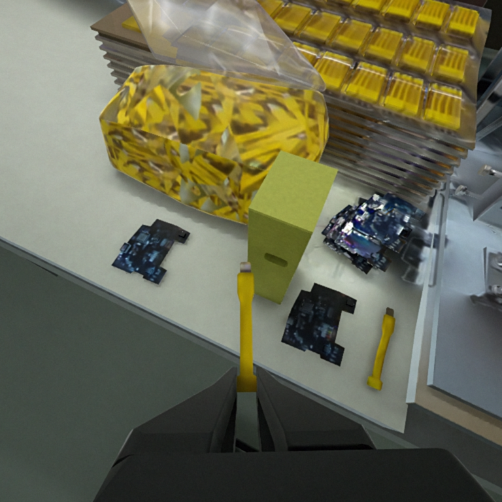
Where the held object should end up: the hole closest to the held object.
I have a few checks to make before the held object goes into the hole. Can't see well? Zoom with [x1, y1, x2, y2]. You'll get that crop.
[200, 210, 320, 330]
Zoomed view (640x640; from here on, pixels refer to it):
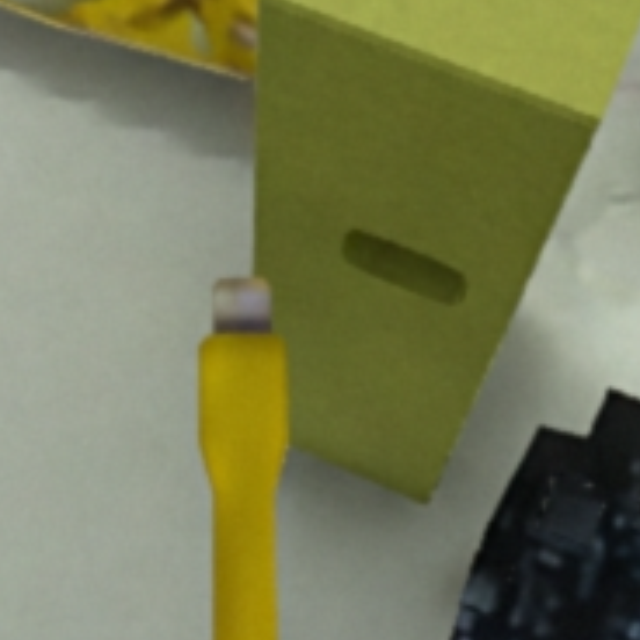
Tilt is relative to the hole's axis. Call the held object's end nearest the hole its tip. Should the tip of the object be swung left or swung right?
It should be swung right.
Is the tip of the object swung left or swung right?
It's swung left.
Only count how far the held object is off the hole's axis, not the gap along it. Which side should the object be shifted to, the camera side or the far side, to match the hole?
The far side, 2 mm.
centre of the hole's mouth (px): (403,268)
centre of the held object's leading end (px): (241,280)
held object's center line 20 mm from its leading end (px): (243,456)
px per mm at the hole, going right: 8.8
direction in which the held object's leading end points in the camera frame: [-0.02, -0.89, 0.45]
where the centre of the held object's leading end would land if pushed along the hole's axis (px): (282,200)
